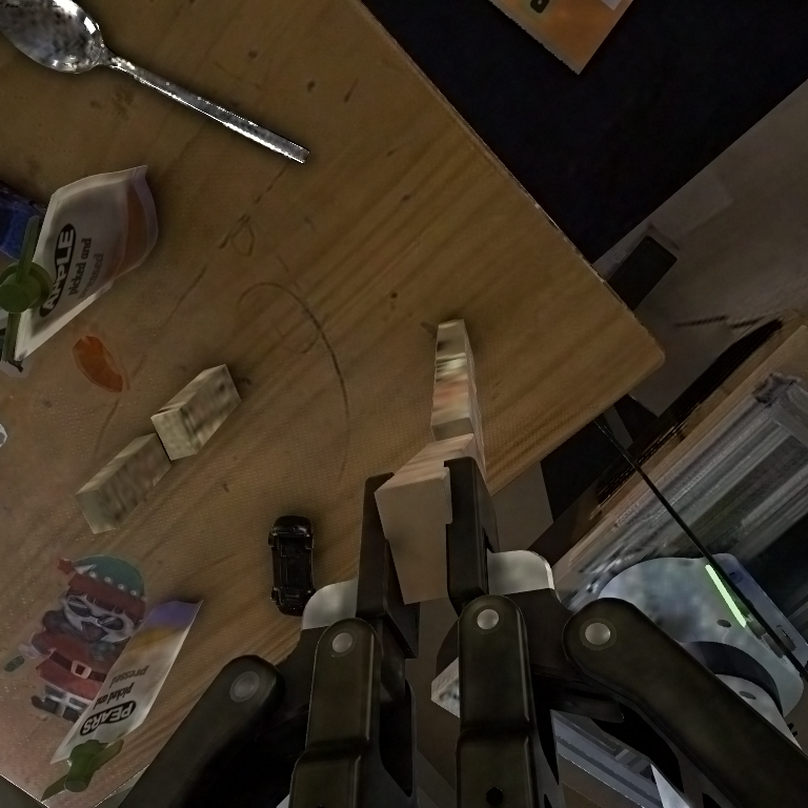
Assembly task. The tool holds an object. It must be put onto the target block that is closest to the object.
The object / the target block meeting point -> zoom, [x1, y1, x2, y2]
[200, 230, 700, 730]
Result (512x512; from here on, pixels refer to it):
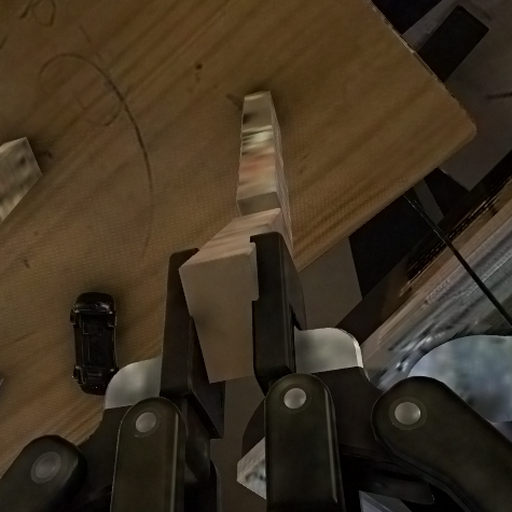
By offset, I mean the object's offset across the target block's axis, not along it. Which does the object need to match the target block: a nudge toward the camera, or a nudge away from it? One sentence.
It needs a nudge away from the camera.
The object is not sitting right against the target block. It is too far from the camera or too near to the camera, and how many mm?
Too near to the camera, by 8.4 mm.
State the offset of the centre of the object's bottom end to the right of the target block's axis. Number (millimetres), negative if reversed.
0.5
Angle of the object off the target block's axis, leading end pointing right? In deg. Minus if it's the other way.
6
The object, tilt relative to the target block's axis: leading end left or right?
right
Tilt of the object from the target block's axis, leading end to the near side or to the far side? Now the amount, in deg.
18° to the far side
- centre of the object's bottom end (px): (266, 251)
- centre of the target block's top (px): (264, 226)
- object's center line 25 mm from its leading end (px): (257, 267)
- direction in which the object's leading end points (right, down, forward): [0.18, -0.07, 0.98]
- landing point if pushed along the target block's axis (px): (266, 205)
